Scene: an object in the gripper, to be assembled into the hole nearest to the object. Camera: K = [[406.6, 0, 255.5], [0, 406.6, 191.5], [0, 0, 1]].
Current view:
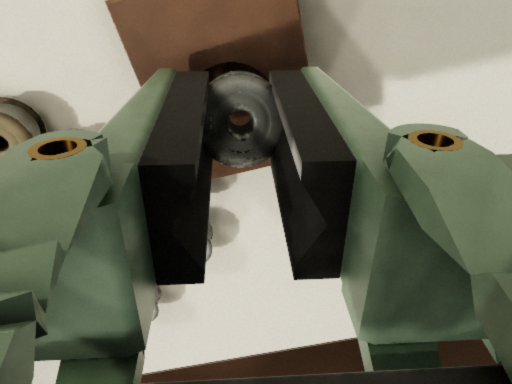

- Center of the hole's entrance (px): (232, 107)
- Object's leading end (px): (239, 114)
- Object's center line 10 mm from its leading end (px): (240, 121)
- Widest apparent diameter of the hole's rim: 91 px
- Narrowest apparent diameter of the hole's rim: 84 px
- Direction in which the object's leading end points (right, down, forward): [-0.06, -0.34, 0.94]
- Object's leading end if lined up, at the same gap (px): (232, 117)
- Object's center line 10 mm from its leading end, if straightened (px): (241, 132)
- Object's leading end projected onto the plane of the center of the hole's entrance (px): (238, 104)

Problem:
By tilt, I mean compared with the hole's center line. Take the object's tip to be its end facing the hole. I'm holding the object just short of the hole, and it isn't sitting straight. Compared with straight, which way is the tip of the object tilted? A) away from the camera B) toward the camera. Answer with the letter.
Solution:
A

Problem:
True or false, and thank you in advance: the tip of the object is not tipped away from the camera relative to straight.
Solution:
False

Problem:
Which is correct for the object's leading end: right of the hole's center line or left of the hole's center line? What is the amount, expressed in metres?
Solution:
Right, 0.0019 m

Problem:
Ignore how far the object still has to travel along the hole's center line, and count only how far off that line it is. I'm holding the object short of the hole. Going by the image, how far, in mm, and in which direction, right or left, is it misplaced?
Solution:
1.9 mm, right

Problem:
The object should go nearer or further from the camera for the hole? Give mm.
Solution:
Further, 0.7 mm.

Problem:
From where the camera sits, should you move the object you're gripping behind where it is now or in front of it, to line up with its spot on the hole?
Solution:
Behind
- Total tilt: 16°
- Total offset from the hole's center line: 0.0020 m
